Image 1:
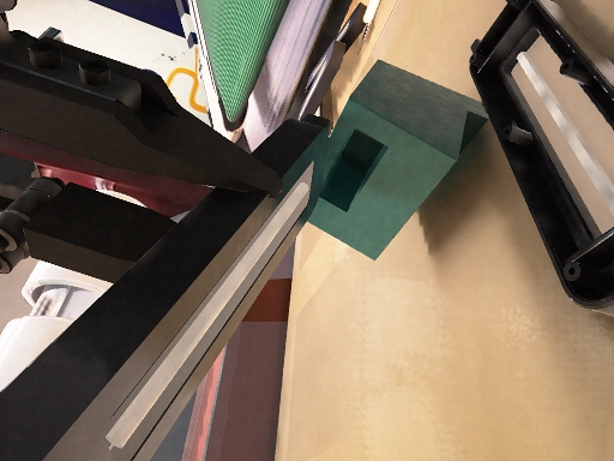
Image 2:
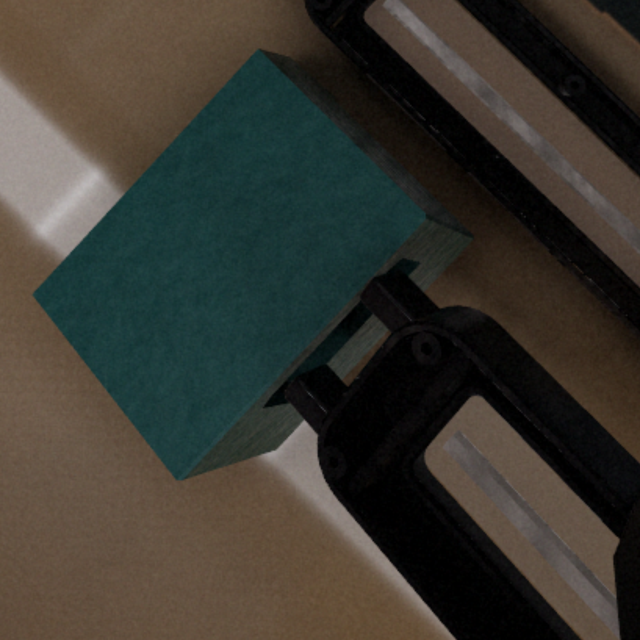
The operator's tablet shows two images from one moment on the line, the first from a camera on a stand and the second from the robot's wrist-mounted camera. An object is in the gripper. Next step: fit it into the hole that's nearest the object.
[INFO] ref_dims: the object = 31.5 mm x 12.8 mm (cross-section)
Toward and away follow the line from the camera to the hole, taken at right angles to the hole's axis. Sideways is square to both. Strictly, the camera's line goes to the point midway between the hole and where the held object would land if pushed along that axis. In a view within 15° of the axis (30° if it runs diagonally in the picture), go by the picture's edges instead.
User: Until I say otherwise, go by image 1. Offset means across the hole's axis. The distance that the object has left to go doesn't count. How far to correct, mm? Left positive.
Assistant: -14.6 mm
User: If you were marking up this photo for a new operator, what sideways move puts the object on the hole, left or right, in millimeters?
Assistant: Right, 14.6 mm
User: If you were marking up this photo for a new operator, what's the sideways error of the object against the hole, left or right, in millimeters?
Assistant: Left, 14.6 mm
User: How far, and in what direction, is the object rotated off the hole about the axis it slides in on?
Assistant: 17 degrees counterclockwise
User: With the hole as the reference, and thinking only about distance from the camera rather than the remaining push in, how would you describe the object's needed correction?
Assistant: Further from the camera
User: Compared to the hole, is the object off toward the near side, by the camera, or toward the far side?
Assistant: Toward the near side, 2.4 mm.
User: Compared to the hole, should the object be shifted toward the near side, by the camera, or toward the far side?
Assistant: Toward the far side, 2.4 mm.
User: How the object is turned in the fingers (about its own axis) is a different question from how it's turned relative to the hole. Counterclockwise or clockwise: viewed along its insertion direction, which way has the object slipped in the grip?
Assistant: It has slipped counterclockwise in the grip.
